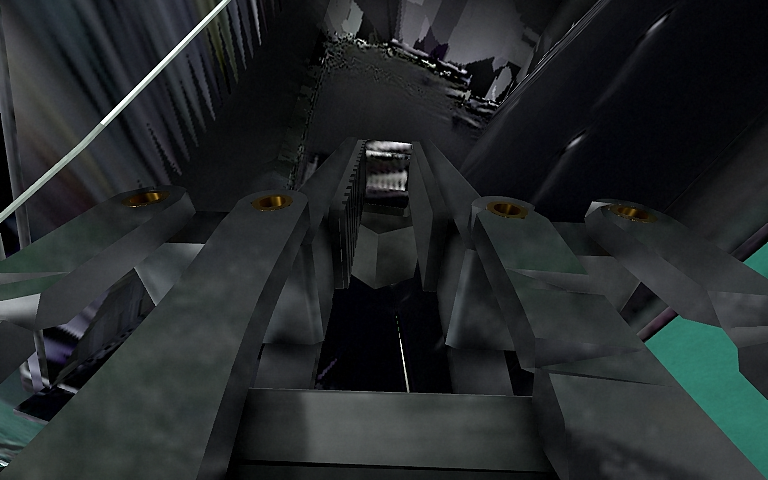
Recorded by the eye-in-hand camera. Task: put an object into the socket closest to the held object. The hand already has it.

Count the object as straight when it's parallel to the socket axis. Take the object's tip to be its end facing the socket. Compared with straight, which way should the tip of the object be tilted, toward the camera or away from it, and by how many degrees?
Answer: Toward the camera, 6°

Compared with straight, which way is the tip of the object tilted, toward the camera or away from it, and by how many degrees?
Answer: Away from the camera, 6°
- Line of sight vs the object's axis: 49 degrees
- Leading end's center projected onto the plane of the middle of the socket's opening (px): (384, 204)
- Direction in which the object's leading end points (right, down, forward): [-0.08, 0.65, 0.75]
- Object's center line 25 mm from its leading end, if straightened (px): (389, 144)
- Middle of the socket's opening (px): (384, 203)
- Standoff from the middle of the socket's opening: 2.5 mm

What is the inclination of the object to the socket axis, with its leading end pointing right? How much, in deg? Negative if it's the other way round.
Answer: -1

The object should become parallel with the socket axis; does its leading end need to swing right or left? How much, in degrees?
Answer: Right, 1 degree
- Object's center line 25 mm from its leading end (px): (390, 148)
